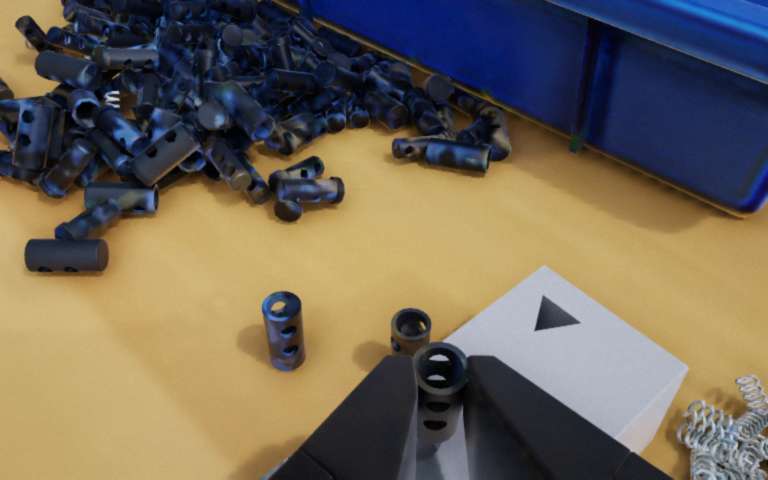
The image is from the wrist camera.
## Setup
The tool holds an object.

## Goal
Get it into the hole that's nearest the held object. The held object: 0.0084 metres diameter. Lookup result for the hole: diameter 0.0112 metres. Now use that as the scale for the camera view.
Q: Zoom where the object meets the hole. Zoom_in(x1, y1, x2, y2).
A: zoom_in(300, 230, 550, 480)
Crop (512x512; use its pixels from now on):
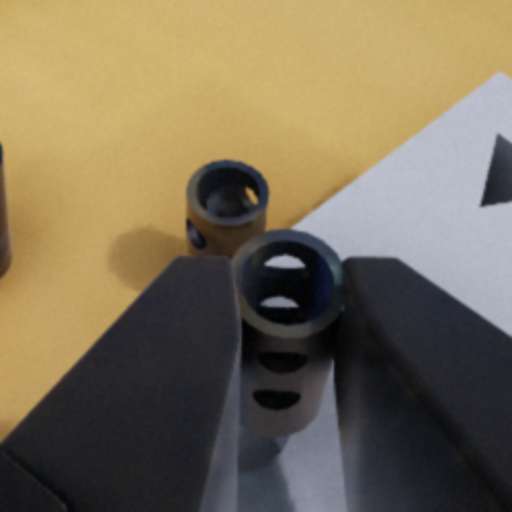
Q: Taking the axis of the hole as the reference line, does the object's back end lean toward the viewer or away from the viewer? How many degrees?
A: 7° toward
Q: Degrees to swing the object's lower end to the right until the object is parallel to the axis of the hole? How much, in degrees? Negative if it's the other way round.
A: +1
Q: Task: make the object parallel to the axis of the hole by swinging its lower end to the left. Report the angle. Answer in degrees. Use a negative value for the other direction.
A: -1
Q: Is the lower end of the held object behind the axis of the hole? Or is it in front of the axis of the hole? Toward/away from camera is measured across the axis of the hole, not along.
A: in front
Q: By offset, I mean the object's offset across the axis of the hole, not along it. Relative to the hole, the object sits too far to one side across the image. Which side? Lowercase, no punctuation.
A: right
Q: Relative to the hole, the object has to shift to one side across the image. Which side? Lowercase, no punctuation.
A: left
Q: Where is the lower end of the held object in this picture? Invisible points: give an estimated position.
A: [271, 388]
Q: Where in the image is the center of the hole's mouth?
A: [227, 411]
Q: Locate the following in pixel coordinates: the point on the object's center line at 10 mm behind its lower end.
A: [279, 332]
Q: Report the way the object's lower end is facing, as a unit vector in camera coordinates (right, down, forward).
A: [-0.01, 0.61, 0.80]
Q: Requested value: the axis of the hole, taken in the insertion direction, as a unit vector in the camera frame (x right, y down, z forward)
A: [0.00, 0.71, 0.71]
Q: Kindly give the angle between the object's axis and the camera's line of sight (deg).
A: 24
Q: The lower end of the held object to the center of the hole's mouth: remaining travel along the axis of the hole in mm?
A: 7.4 mm
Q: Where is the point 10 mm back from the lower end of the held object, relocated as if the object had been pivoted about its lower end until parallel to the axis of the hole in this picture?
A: [277, 316]
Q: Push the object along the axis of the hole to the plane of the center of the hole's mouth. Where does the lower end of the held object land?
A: [267, 435]
